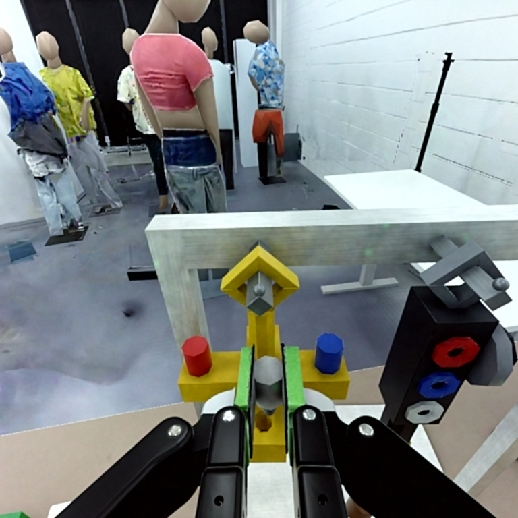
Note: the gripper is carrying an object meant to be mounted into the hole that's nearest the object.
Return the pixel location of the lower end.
(269, 413)
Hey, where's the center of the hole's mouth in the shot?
(263, 421)
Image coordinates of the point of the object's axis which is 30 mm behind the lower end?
(268, 379)
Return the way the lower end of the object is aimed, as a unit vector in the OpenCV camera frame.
[0.04, 0.84, 0.53]
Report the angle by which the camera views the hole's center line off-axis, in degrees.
27°
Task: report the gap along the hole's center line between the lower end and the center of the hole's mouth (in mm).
3.3 mm
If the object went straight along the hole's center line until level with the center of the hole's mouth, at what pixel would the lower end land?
(269, 416)
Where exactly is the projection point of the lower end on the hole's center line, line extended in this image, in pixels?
(263, 418)
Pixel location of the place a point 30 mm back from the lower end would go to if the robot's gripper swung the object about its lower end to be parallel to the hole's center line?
(268, 380)
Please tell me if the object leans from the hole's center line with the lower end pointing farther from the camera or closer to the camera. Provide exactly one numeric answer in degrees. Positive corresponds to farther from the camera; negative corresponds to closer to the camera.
-1
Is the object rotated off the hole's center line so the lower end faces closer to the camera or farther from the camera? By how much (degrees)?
closer, 1°
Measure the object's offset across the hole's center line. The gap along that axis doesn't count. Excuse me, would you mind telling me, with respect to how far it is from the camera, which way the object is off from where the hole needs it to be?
Too far from the camera
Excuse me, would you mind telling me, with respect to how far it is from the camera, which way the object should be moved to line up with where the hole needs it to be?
Nearer the camera
